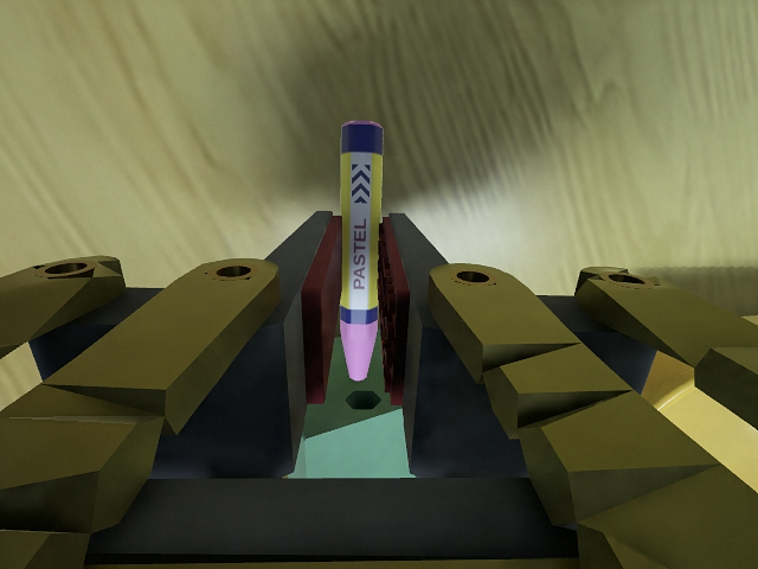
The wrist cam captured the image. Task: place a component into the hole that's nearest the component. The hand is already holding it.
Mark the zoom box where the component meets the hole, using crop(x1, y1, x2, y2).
crop(250, 250, 510, 510)
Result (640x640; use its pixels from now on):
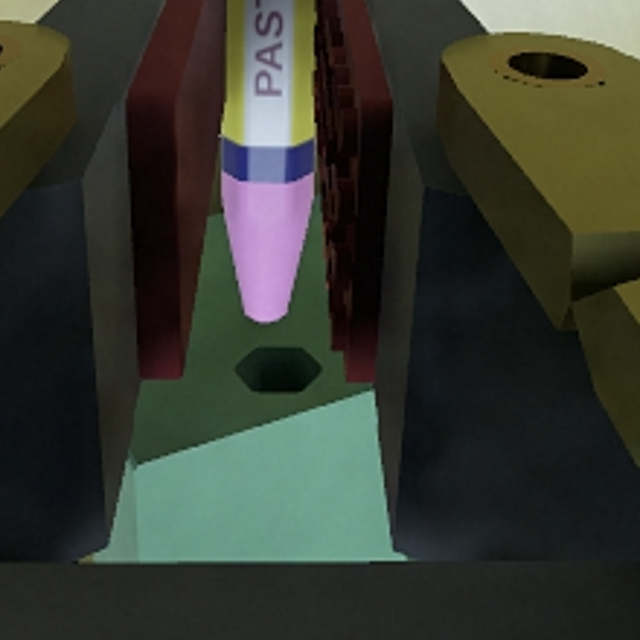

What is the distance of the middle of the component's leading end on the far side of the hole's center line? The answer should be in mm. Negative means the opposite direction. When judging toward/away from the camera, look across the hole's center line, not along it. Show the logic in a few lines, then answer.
Leading end at (265, 315), hole at (278, 368)
Gap along the axis ≈ 12.4 mm
Pushed straight in, it lands at (265, 399)
Its miss has a component of 30.7 px nearer to the camera
Scale that way ≈ 4.39 px/mm
Offset = 30.7 / 4.39 = 7.0 mm
Final answer: -7.0

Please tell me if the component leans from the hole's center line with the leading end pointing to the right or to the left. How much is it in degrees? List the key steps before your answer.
Leading end at (265, 315)
30 mm back along its center line: (269, 86)
If it were straight, that would be at (265, 91)
The difference has a component of 3.6 px to the right
At about 8.31 px/mm, that's 3.6 / 8.31 = 0.4 mm
Its rear end leans asin(0.4 / 30) = 1° that way, so its leading end points to the left
Final answer: left, 1°

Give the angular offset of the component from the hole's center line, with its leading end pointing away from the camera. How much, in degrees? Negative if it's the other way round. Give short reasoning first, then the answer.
If it were straight, the component would be seen about 60° from end-on
It's seen about 64° from end-on
Its rear end leans 64 - 60 = 4° further from the camera, so its leading end points nearer to the camera
Final answer: -4
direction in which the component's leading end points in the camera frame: [-0.03, 0.98, 0.21]
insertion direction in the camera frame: [-0.02, 0.96, 0.28]
